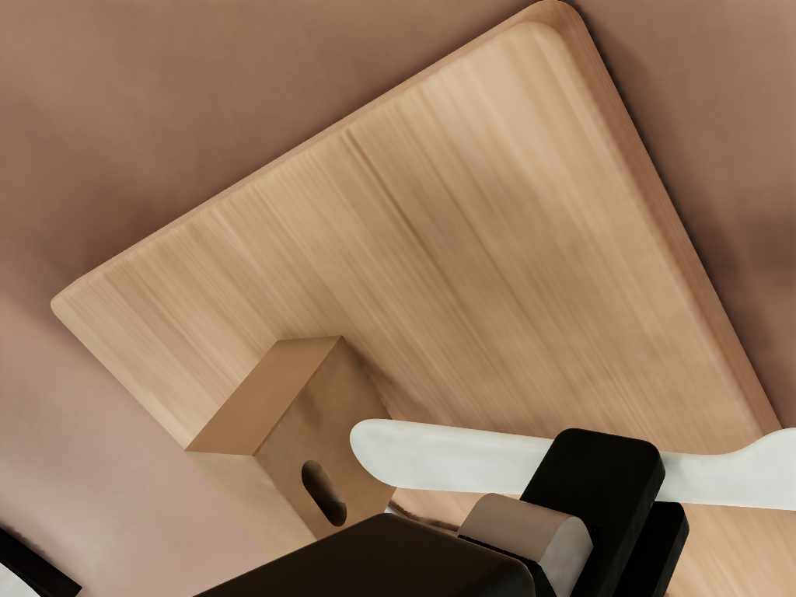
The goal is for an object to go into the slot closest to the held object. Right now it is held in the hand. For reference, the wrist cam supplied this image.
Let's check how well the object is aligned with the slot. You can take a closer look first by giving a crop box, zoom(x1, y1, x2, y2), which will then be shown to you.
zoom(250, 267, 580, 597)
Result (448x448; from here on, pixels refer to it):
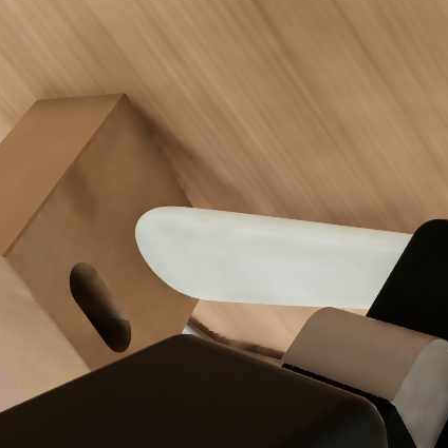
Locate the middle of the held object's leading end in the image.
(145, 250)
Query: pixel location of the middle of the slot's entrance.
(101, 308)
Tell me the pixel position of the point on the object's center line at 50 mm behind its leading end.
(367, 269)
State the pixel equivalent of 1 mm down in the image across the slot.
5.0
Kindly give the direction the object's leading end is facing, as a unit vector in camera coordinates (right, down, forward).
[-0.79, 0.08, 0.60]
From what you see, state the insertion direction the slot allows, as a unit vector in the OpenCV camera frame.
[-0.81, 0.09, 0.58]
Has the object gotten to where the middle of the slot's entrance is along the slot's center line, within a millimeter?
No
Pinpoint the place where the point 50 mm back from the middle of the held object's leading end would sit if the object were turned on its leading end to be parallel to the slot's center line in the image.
(370, 263)
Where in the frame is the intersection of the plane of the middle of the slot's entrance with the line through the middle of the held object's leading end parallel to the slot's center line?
(106, 248)
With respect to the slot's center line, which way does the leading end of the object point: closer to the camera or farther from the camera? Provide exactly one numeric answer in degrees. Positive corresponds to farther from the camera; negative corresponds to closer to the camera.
+1
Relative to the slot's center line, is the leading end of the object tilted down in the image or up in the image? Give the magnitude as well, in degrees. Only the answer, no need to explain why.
Up, 1 degree
